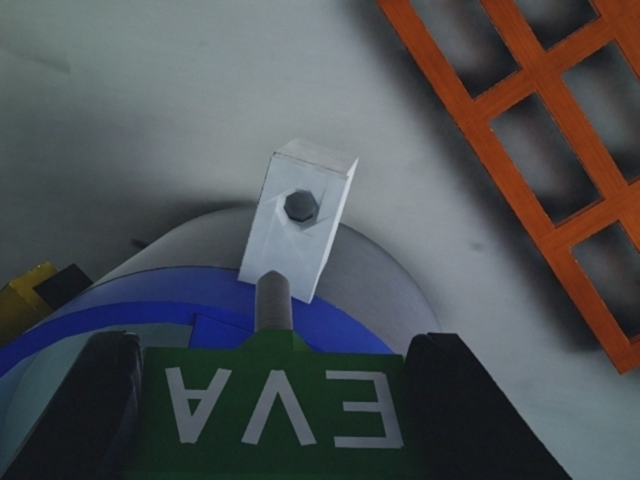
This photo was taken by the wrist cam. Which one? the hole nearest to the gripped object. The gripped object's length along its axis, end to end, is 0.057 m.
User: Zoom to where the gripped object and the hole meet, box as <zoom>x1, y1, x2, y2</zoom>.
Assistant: <zoom>180, 190, 400, 410</zoom>
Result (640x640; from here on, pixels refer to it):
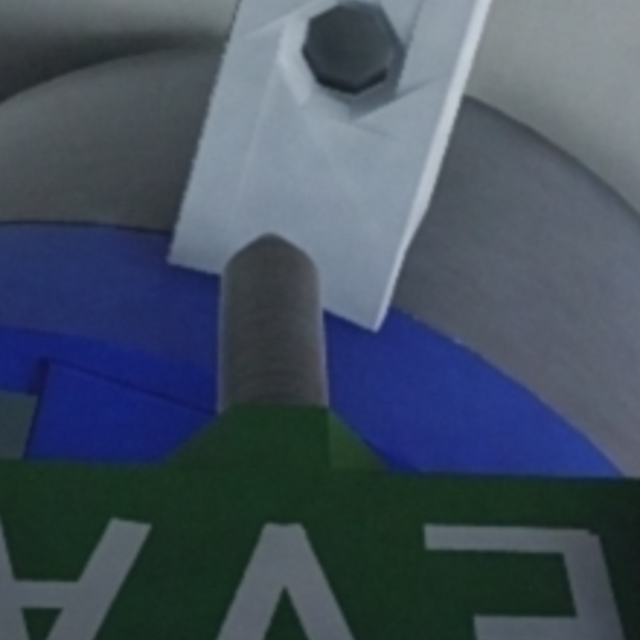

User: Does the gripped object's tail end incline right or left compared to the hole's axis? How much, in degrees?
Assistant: right, 11.8°

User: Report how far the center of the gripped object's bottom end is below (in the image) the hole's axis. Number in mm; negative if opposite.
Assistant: 4

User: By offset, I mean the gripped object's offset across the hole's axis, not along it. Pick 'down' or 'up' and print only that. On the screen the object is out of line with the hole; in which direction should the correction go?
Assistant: up

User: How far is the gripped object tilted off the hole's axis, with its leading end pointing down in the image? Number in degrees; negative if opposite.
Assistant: -10.5

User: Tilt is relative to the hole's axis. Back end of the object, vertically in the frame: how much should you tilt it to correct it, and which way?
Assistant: 10.5°, up
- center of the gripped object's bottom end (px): (270, 246)
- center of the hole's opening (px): (339, 58)
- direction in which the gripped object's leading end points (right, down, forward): [-0.07, -0.42, 0.91]
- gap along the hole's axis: 35 mm
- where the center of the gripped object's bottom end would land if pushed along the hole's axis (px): (361, 115)
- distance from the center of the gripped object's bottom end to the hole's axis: 5 mm
